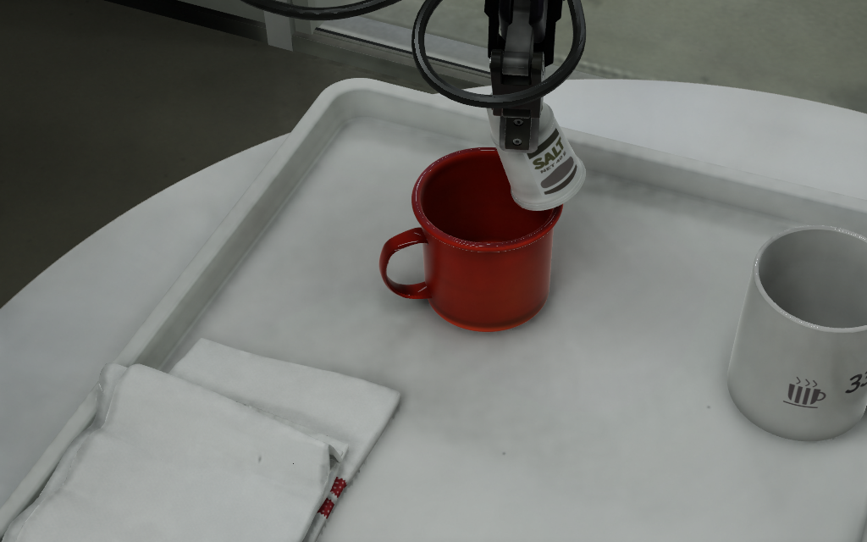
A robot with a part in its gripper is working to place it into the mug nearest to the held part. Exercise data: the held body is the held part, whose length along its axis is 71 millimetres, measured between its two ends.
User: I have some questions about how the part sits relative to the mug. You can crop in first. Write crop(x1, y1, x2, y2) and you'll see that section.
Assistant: crop(300, 0, 800, 500)
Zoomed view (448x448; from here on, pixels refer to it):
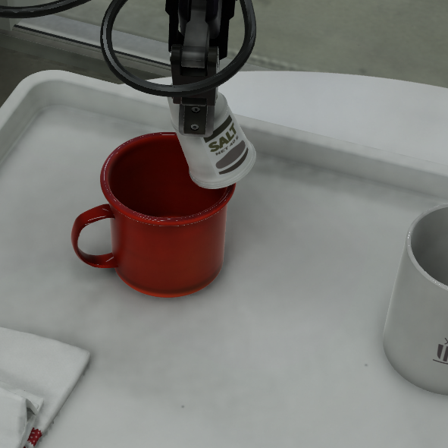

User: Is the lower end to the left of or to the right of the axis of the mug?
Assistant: right

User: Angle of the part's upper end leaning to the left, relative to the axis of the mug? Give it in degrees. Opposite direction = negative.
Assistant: 21

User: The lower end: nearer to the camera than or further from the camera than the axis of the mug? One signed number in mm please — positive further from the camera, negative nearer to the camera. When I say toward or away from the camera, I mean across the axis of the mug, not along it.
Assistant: -5.6

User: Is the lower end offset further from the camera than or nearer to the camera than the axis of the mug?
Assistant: nearer

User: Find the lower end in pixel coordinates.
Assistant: (222, 163)

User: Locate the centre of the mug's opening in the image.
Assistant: (168, 174)

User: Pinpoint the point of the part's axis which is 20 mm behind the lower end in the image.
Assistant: (213, 142)

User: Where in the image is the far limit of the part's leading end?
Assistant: (222, 140)

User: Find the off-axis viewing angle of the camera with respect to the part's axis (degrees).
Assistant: 50°

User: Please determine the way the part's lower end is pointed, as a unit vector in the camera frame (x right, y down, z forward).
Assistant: [0.38, 0.65, 0.66]

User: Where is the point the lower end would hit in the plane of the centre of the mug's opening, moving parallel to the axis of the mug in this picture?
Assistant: (222, 181)

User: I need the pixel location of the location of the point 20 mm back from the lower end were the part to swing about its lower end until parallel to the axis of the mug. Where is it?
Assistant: (224, 140)
